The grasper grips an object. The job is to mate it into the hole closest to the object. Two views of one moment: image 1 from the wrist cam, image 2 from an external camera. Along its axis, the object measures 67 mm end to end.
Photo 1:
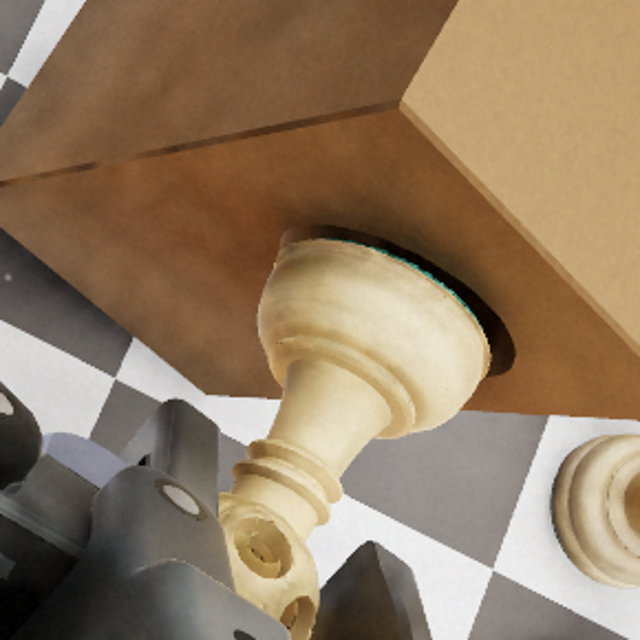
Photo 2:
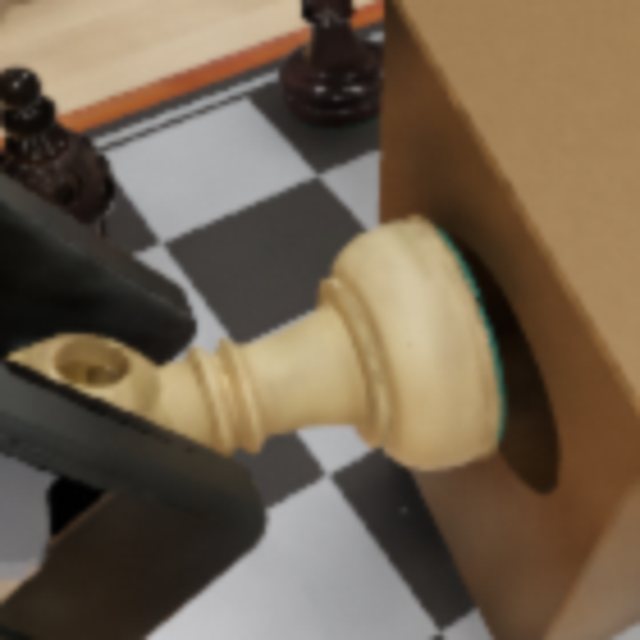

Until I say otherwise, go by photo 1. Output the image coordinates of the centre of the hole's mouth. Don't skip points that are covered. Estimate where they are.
(394, 305)
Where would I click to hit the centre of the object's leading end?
(382, 311)
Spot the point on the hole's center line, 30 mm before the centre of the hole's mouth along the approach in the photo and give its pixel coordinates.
(282, 505)
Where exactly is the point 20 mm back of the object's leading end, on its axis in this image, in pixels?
(310, 441)
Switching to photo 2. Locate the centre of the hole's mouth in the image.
(491, 363)
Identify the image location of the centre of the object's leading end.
(453, 335)
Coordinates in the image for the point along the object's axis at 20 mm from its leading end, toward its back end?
(283, 388)
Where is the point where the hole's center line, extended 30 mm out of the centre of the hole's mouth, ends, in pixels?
(244, 471)
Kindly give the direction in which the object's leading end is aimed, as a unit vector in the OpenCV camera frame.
[0.86, -0.23, 0.45]
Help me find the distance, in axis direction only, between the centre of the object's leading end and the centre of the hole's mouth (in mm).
4
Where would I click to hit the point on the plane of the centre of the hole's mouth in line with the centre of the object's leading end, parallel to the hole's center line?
(480, 323)
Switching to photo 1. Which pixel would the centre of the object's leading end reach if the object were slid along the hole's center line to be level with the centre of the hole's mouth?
(396, 287)
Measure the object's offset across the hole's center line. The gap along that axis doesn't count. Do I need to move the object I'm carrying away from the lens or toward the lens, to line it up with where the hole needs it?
I need to move it away from the lens.
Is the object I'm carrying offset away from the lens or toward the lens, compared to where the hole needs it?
It's offset toward the lens.
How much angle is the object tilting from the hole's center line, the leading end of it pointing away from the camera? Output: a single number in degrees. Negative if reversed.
+6
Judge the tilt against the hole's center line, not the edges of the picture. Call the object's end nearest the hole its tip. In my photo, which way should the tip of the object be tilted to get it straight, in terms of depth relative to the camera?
Toward the camera
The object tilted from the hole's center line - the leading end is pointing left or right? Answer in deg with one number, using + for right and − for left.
0
